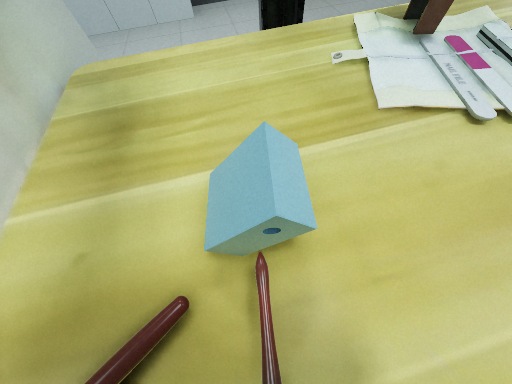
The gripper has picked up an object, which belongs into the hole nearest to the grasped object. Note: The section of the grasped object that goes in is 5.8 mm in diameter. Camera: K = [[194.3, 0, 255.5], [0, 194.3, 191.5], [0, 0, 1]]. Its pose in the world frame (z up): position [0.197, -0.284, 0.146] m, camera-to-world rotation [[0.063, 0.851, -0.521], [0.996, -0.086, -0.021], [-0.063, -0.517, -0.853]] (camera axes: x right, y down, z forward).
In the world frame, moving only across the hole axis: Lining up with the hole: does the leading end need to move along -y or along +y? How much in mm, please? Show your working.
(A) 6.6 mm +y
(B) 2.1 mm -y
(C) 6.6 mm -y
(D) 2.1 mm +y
Move right ≈ 6.5 mm, along [0.00, 1.00, 0.01]
Move to the far side ≈ 9.6 mm, along [0.00, 0.01, -1.00]
y: 6.5 × 1.0 + 9.6 × 0.01 = 6.6 mm
So: A

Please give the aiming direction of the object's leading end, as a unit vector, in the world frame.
[-1.00, -0.02, 0.03]

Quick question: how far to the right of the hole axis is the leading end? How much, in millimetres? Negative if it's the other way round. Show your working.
Leading end at (260, 251), hole at (271, 231)
Gap along the axis ≈ 12.3 mm
Pushed straight in, it lands at (258, 225)
Its miss has a component of 13.0 px left
Scale that way ≈ 2.01 px/mm
Offset = 13.0 / 2.01 = 6.5 mm
So: -6.5

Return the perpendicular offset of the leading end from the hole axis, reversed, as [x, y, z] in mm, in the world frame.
[0.0, 6.6, -9.5]

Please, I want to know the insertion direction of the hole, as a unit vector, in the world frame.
[-1.00, 0.00, 0.00]

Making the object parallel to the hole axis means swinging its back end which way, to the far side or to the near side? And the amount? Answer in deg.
2 deg to the near side

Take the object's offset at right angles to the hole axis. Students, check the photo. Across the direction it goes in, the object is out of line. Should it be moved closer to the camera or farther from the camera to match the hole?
Farther

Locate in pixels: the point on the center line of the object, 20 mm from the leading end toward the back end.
(264, 303)

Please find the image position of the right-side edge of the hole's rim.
(281, 230)

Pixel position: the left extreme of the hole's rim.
(262, 231)

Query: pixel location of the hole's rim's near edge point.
(271, 227)

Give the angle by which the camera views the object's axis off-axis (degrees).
77

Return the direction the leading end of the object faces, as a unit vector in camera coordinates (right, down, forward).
[-0.08, -0.86, 0.50]

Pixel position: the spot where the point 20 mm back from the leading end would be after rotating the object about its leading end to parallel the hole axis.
(263, 303)
